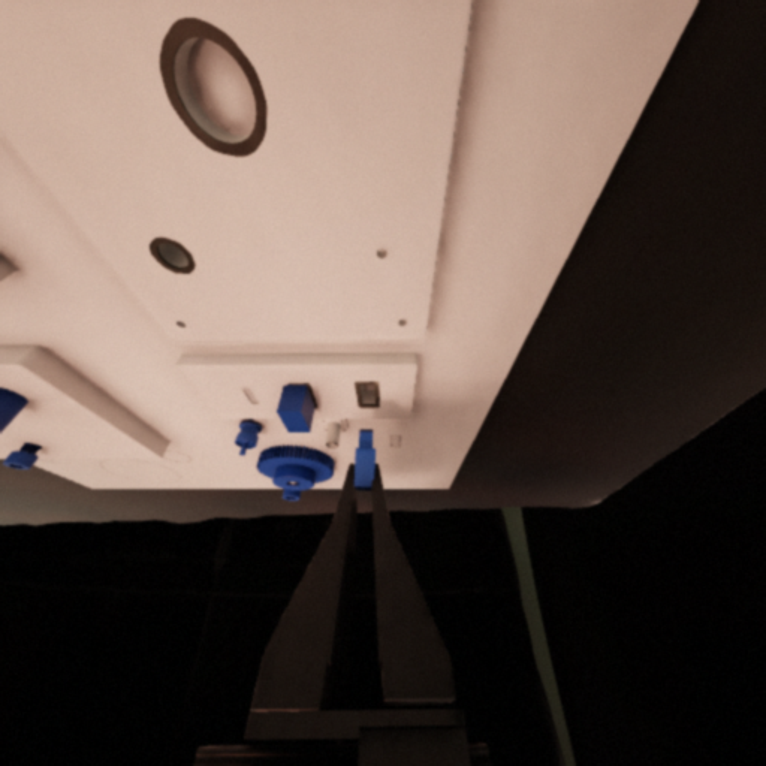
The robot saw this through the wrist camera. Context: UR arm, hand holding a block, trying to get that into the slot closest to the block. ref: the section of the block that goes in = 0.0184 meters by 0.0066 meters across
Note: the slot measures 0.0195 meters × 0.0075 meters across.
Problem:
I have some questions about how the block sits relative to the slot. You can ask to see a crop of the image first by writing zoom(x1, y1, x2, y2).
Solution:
zoom(280, 350, 440, 510)
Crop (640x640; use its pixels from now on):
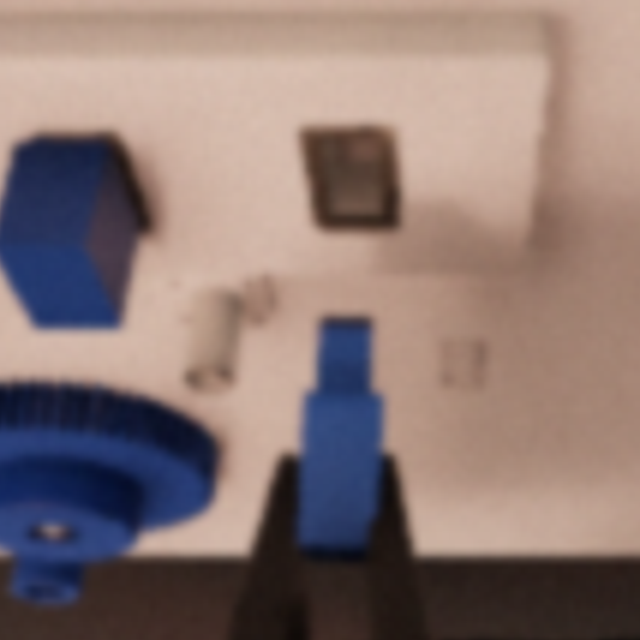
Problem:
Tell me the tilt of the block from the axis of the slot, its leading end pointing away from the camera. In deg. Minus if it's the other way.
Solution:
-8
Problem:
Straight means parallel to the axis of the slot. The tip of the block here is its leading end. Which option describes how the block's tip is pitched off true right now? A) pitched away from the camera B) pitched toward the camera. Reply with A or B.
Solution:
B
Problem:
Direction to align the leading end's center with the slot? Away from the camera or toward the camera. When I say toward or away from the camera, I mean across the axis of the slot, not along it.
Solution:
toward
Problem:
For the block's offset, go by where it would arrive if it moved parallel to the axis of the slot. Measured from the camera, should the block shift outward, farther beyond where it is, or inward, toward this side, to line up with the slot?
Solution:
Inward
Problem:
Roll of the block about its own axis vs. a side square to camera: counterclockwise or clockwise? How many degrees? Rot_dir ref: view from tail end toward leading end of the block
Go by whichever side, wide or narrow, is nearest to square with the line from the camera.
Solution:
2° clockwise
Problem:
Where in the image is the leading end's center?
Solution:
(343, 341)
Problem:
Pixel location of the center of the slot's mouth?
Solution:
(353, 182)
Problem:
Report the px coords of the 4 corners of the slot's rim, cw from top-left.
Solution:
(320, 139), (378, 138), (383, 221), (330, 221)
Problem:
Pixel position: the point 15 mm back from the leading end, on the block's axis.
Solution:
(339, 459)
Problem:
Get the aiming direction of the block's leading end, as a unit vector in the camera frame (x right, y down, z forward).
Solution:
[0.01, -0.87, 0.49]
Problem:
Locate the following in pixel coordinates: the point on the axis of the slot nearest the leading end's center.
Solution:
(347, 320)
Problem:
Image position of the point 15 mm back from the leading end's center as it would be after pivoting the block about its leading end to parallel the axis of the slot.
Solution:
(338, 453)
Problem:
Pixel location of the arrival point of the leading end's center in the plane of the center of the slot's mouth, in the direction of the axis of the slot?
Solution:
(349, 206)
